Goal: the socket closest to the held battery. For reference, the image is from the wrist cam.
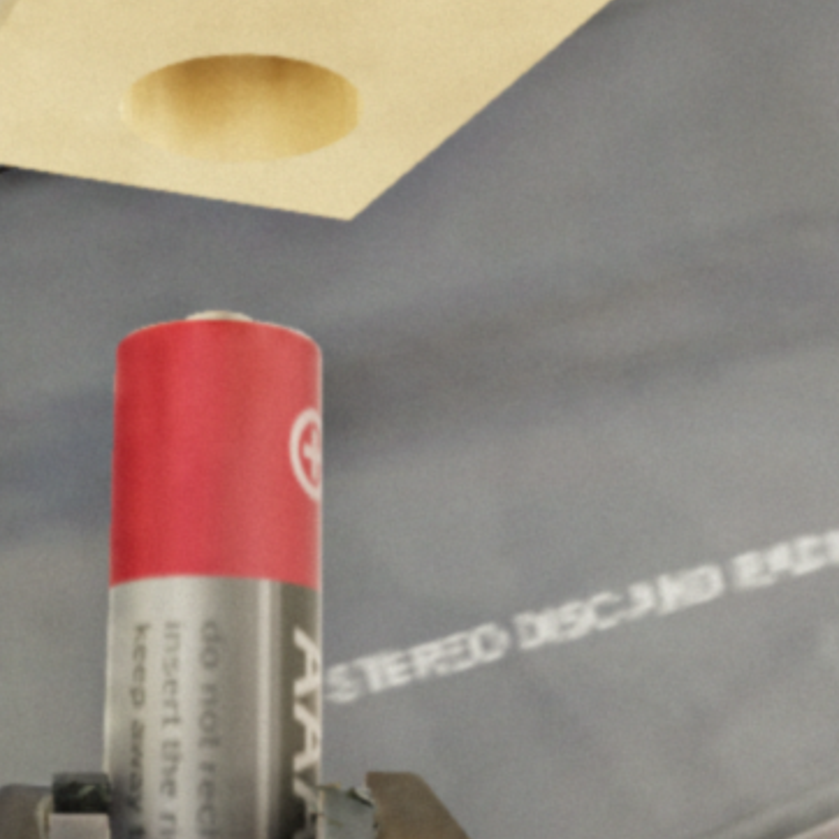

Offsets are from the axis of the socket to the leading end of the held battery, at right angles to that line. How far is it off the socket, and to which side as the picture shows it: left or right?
1 mm to the left
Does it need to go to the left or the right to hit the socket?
right
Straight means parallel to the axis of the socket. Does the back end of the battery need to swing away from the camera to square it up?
No
